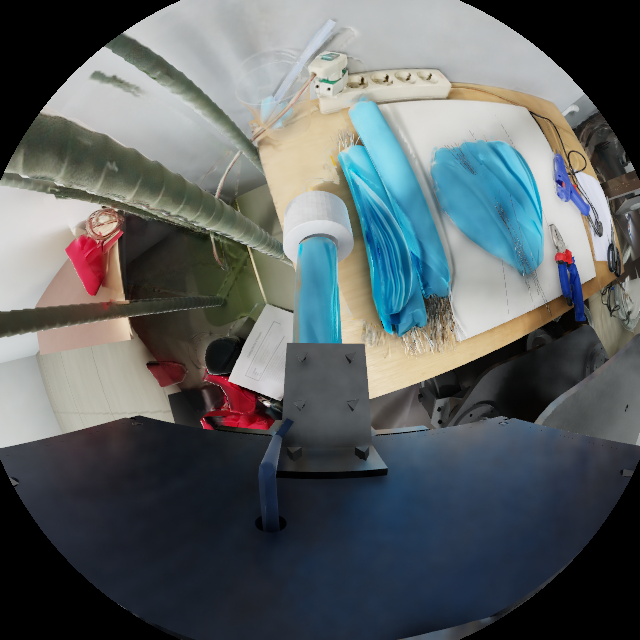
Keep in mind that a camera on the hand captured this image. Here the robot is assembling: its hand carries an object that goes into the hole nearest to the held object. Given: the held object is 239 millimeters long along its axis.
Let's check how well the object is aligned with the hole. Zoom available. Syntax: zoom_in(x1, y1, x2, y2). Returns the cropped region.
zoom_in(200, 190, 380, 370)
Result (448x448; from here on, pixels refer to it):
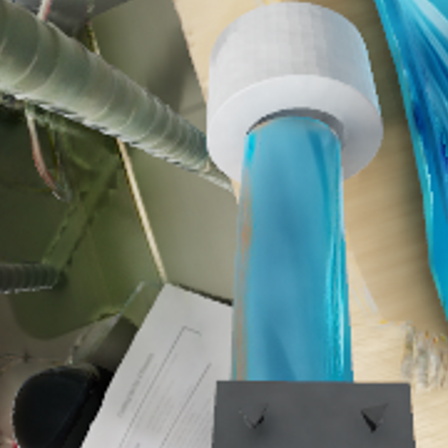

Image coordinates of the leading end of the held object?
(291, 143)

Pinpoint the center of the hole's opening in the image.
(295, 141)

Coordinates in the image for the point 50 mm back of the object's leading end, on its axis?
(292, 251)

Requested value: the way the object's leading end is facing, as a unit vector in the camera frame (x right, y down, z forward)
[-0.01, -0.92, 0.39]

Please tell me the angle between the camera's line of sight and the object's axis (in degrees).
50°

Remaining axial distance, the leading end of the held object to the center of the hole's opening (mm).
1.2 mm

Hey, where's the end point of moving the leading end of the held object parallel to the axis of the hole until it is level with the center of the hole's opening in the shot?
(291, 141)

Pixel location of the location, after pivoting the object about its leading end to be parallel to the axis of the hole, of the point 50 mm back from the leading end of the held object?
(300, 249)

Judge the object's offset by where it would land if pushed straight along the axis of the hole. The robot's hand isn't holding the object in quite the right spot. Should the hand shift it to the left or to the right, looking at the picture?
It should shift it to the right.

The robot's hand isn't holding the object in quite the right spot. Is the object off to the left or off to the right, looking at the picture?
It's off to the left.

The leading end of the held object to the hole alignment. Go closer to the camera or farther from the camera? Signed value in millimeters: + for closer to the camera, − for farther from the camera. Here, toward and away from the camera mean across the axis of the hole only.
-0.1

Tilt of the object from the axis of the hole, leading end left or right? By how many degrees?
right, 3°

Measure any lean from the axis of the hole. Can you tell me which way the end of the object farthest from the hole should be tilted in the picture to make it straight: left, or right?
Right

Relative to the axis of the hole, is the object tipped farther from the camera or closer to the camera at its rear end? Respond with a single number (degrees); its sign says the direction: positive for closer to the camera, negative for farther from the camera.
-1
